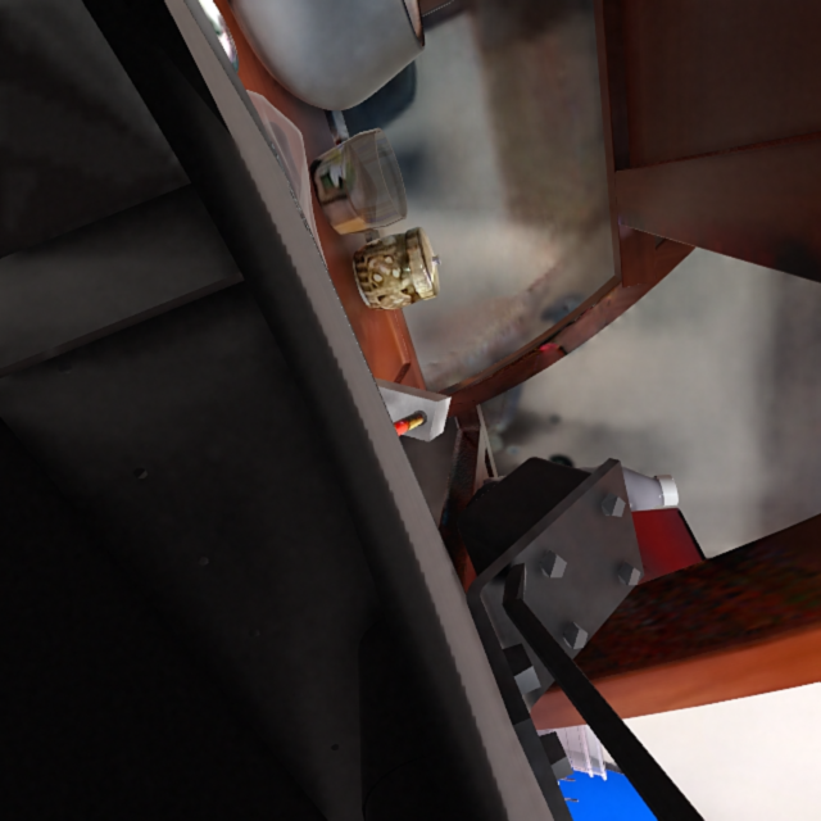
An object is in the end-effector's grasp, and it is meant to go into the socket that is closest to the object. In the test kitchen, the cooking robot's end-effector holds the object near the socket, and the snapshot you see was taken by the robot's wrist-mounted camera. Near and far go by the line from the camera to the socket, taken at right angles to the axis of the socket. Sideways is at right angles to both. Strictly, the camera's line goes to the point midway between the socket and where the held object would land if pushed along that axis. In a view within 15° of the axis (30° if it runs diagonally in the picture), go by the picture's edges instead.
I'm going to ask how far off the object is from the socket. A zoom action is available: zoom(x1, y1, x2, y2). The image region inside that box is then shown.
zoom(360, 330, 490, 460)
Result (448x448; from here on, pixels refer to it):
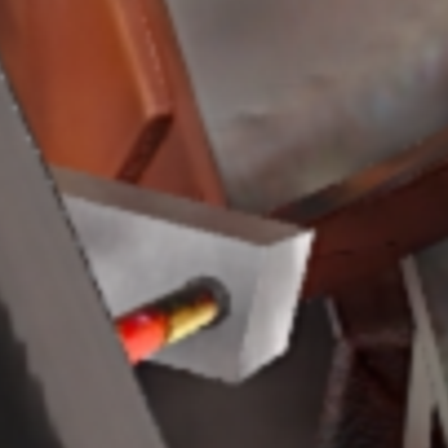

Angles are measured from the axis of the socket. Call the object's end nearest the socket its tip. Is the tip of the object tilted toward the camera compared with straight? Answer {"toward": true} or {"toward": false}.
{"toward": true}

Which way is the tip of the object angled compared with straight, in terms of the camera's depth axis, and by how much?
Toward the camera, 9°

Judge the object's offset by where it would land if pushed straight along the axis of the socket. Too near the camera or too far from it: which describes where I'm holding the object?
Too near the camera.

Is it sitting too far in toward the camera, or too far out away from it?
Too far in toward the camera

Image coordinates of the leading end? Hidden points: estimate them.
(200, 301)

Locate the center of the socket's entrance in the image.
(204, 301)

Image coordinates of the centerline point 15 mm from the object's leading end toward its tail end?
(161, 321)

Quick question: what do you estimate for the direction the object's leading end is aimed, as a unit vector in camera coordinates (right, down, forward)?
[0.42, -0.19, 0.89]

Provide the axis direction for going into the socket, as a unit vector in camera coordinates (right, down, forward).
[0.30, -0.11, 0.95]

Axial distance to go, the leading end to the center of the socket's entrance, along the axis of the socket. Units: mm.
Unclear from this far: about 0 to 22 mm. A closer look would settle it.

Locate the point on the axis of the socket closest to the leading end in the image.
(178, 313)

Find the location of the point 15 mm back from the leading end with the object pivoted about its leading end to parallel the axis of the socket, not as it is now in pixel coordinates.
(172, 313)

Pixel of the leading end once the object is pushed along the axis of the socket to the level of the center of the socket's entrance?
(225, 290)

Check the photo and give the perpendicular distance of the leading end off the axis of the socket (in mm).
4
